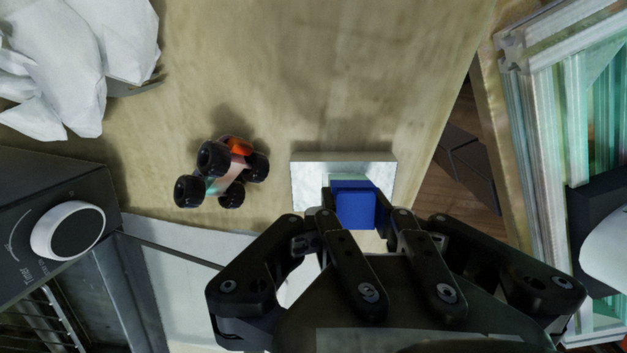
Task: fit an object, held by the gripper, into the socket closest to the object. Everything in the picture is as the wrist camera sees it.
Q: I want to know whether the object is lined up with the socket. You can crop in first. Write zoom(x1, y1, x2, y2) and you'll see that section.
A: zoom(300, 150, 410, 260)
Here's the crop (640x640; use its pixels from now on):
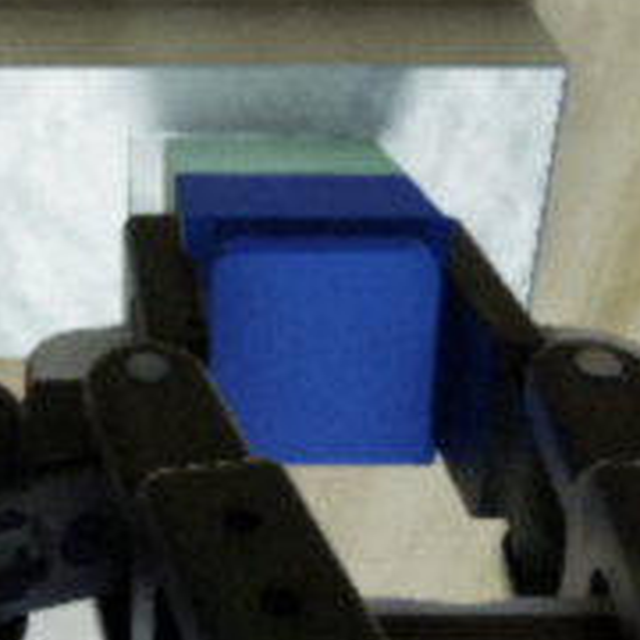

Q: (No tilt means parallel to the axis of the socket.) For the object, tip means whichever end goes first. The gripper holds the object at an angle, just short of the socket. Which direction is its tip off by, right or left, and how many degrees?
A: Left, 5.7 degrees

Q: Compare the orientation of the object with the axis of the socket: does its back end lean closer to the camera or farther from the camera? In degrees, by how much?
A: 13.4° closer

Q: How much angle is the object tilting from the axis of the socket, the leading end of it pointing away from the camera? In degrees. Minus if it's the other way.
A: 13.4

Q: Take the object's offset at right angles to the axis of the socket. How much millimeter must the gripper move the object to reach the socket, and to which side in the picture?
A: 4.8 mm to the left

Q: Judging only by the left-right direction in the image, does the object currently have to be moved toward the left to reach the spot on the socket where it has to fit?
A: Yes

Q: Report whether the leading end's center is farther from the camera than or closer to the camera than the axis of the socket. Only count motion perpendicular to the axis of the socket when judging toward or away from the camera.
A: closer

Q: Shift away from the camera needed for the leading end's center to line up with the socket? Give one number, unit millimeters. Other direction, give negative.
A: 1.6
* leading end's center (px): (266, 240)
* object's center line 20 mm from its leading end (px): (288, 285)
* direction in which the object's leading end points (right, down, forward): [-0.01, -0.23, 0.97]
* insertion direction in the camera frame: [0.05, -0.46, 0.88]
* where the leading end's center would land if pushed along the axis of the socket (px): (262, 215)
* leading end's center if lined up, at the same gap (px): (236, 253)
